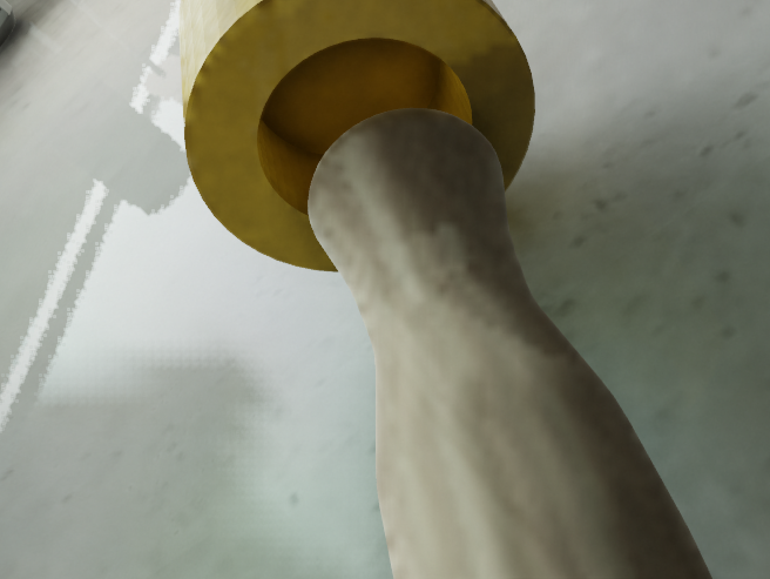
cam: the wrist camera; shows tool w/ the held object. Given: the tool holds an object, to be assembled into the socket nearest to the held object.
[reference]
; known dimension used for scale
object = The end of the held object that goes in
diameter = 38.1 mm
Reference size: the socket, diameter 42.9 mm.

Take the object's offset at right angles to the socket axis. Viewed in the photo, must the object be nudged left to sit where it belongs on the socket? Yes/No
Yes

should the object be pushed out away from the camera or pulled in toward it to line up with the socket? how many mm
pulled in toward the camera, 6.6 mm

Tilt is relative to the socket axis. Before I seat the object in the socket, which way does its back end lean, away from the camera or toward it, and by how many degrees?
Away from the camera, by 4 degrees.

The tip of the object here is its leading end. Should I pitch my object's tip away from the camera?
Yes.
